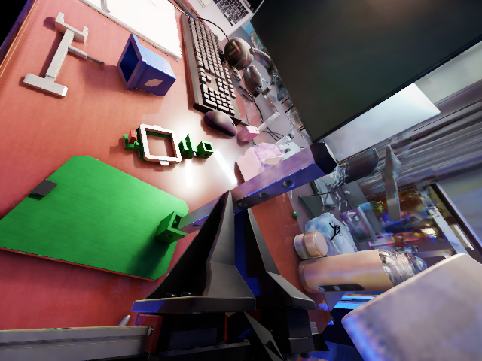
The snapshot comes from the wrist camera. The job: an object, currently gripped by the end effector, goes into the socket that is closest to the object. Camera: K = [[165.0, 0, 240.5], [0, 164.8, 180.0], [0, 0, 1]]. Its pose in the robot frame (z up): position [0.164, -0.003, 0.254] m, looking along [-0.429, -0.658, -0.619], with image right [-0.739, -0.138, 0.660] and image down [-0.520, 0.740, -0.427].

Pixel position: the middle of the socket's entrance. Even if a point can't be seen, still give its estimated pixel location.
(179, 223)
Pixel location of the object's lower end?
(183, 226)
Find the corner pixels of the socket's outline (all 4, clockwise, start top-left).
(176, 215), (187, 219), (183, 232), (171, 227)
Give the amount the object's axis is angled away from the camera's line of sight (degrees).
32 degrees
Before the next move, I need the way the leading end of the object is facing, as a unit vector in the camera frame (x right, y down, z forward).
[-0.71, 0.41, 0.57]
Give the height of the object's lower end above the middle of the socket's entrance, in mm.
18.3 mm
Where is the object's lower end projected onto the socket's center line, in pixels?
(186, 219)
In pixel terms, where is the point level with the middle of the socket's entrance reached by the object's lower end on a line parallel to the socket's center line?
(176, 230)
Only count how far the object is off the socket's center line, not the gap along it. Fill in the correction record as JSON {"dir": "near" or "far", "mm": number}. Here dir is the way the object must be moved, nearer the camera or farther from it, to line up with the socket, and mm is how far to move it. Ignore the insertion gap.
{"dir": "far", "mm": 7.2}
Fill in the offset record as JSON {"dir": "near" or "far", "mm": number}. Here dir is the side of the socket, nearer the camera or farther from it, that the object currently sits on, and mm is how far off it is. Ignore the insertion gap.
{"dir": "near", "mm": 7.2}
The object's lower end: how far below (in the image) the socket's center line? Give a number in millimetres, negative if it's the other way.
+5.2
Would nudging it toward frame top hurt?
No
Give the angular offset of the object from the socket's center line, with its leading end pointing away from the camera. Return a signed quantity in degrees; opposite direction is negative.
-4
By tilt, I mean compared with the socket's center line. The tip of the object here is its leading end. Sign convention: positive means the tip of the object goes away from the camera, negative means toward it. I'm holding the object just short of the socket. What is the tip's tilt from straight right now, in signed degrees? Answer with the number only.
-4
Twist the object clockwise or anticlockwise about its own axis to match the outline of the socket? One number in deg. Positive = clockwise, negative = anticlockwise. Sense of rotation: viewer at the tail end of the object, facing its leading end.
+4
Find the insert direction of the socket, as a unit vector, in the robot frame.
[0.00, 0.00, -1.00]
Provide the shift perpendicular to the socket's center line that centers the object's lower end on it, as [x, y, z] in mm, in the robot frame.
[-0.1, -8.9, 0.0]
